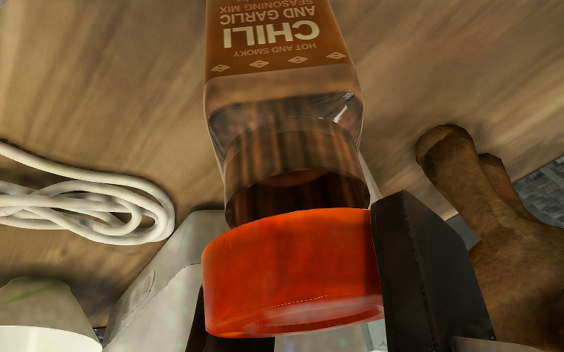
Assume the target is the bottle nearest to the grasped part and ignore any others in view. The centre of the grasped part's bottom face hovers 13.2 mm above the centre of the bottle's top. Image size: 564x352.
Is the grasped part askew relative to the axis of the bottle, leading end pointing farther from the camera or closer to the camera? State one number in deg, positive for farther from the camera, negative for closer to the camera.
-8.7

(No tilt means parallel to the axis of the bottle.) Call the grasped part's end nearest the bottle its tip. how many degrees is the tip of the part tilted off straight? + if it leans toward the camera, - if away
+8.7°

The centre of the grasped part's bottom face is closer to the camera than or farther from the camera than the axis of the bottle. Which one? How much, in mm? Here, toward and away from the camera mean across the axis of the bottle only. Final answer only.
5 mm closer

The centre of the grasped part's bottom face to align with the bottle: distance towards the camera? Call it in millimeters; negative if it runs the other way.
-5

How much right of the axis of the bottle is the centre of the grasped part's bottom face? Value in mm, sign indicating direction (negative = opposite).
0
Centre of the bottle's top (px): (298, 212)
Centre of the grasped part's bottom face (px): (303, 249)
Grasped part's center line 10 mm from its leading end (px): (310, 295)
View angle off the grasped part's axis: 72.2 deg
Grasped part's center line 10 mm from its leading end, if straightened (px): (309, 293)
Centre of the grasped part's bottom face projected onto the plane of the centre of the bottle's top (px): (295, 201)
